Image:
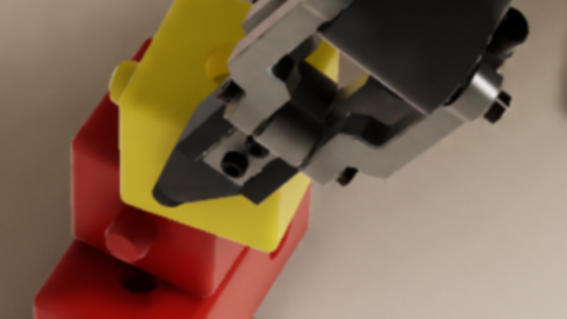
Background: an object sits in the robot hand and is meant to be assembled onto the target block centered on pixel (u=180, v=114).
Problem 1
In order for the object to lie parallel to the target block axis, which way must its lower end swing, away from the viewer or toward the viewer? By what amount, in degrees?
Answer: toward, 0.8 deg

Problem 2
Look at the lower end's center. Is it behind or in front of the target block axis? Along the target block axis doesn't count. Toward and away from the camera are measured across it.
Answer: in front

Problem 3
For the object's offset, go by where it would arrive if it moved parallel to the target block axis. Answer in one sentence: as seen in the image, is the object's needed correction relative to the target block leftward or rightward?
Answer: Its needed correction is leftward.

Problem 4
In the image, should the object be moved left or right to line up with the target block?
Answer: Left

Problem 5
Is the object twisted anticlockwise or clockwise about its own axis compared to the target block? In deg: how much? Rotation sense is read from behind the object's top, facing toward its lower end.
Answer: anticlockwise, 5.0 deg

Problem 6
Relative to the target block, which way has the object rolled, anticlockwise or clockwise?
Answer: anticlockwise
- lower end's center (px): (227, 169)
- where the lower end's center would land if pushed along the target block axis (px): (227, 174)
